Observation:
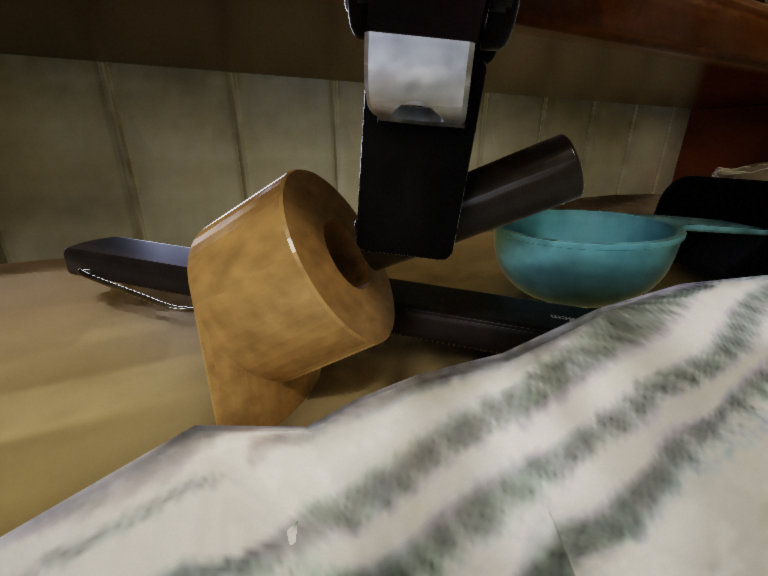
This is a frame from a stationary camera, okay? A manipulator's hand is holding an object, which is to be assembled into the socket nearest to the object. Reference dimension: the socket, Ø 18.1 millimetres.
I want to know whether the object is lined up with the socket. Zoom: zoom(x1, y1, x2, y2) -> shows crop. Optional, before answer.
zoom(280, 90, 580, 390)
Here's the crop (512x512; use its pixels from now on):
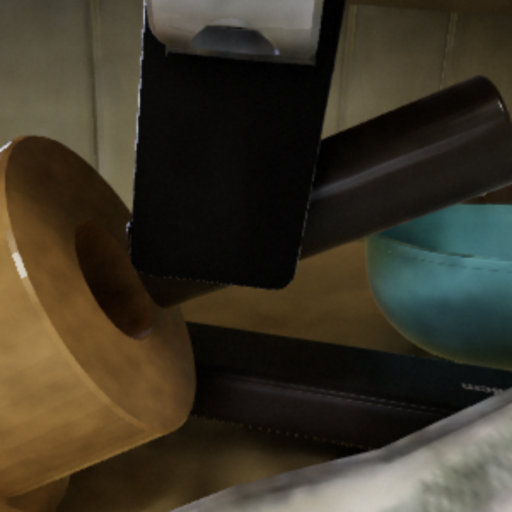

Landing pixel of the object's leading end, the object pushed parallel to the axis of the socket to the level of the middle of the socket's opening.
(133, 272)

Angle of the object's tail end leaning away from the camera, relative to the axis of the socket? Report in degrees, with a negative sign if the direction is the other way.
3

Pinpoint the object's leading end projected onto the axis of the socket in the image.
(127, 274)

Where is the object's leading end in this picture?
(143, 266)

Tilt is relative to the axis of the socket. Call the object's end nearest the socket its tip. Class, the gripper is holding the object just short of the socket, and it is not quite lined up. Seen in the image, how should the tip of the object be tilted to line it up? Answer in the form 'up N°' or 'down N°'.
down 6°

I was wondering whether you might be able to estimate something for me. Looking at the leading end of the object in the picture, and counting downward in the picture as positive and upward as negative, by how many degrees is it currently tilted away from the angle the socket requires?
-6°

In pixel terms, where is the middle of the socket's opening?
(115, 279)

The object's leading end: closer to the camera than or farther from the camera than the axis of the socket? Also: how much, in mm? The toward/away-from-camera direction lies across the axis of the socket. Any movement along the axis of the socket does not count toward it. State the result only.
Farther, 7 mm

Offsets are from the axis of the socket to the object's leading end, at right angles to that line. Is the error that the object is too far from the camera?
Yes

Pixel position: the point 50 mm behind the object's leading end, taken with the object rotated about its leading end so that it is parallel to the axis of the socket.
(490, 83)

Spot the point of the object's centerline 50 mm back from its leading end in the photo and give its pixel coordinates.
(500, 127)

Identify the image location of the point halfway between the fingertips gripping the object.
(222, 253)

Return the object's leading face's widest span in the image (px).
97 px

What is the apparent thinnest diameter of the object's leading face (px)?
28 px

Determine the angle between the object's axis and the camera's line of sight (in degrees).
73°

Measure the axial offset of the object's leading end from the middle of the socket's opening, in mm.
2 mm
